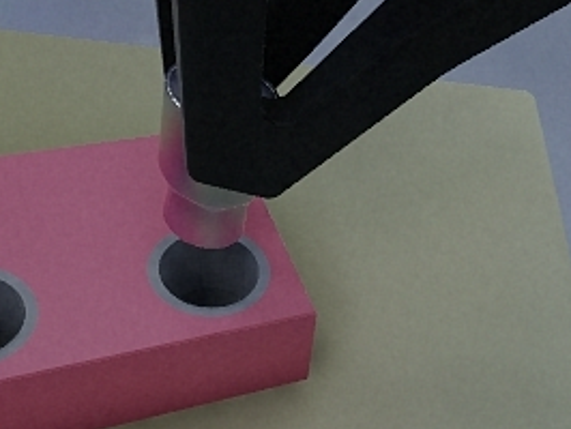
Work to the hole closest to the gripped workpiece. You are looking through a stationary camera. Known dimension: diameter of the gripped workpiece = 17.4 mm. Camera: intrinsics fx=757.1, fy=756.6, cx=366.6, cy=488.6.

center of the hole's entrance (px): [209, 269]
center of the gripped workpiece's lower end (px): [204, 218]
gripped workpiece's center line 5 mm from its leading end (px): [208, 196]
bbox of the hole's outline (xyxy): [158, 233, 259, 307]
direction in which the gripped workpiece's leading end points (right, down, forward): [-0.30, 0.47, 0.83]
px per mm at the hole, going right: 5.6

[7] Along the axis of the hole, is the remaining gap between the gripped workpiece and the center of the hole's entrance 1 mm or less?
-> no
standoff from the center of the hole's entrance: 8 mm
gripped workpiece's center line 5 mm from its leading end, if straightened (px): [203, 196]
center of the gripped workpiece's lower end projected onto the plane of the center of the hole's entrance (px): [205, 253]

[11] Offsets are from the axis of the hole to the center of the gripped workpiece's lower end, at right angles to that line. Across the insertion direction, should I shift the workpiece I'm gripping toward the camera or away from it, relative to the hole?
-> I should shift it toward the camera.

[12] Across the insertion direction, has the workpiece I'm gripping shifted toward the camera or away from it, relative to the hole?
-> It has shifted away from the camera.

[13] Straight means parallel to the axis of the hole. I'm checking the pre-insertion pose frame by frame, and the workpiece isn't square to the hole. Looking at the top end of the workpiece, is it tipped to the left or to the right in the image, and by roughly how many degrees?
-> To the right, about 9°
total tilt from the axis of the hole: 9°
